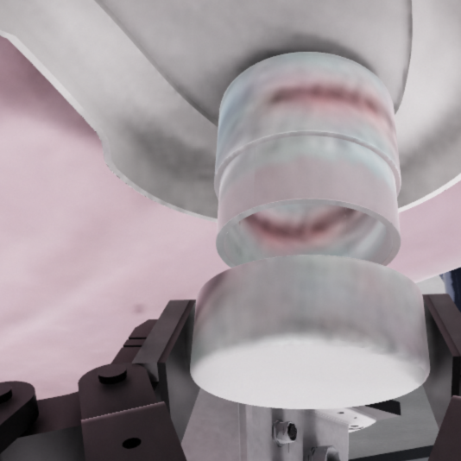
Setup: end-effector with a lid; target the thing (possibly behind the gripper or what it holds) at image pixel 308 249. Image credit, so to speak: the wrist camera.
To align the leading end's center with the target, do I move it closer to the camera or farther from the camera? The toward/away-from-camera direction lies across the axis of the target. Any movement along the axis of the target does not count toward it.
Closer
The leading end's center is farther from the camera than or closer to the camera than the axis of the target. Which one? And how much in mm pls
Farther, 7 mm
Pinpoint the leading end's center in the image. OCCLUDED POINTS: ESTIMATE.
(309, 306)
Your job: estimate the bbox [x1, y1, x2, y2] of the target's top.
[217, 200, 400, 287]
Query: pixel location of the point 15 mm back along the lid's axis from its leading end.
(309, 364)
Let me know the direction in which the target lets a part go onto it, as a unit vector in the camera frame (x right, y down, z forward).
[-0.01, -0.88, 0.48]
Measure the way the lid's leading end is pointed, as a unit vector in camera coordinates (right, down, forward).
[0.00, -0.88, 0.48]
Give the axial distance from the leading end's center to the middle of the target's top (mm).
12 mm
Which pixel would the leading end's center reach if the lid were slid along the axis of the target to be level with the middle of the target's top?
(308, 263)
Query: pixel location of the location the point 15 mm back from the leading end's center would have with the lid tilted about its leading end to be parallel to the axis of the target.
(310, 364)
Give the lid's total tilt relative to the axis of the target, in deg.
1°
